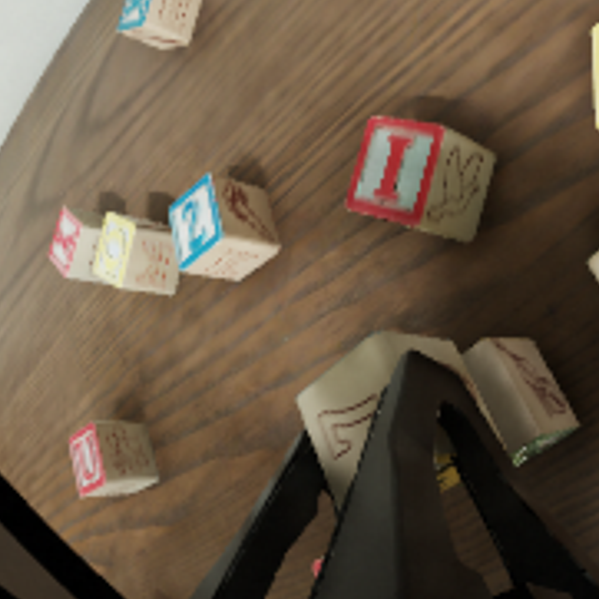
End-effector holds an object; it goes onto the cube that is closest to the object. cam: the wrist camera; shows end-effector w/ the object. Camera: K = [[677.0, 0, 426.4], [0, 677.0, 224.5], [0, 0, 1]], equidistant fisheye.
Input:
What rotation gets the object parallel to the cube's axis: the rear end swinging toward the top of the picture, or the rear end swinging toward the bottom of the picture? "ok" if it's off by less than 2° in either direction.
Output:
Down

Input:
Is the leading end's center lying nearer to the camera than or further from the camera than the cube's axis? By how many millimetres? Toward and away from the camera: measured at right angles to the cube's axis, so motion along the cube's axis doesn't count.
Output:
2.0 mm further

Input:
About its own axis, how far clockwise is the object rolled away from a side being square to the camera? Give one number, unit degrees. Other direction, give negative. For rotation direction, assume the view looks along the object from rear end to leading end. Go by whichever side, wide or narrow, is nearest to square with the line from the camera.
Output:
-29
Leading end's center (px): (438, 424)
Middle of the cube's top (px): (468, 414)
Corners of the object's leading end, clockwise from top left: (376, 402), (455, 341), (510, 449), (421, 504)
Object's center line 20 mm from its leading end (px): (385, 425)
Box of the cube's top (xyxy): [405, 336, 538, 488]
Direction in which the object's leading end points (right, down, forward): [0.60, 0.22, 0.77]
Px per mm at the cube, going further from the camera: 3.3
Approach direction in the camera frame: [0.56, 0.17, 0.81]
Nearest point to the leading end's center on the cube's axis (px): (444, 417)
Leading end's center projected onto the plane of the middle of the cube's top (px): (462, 421)
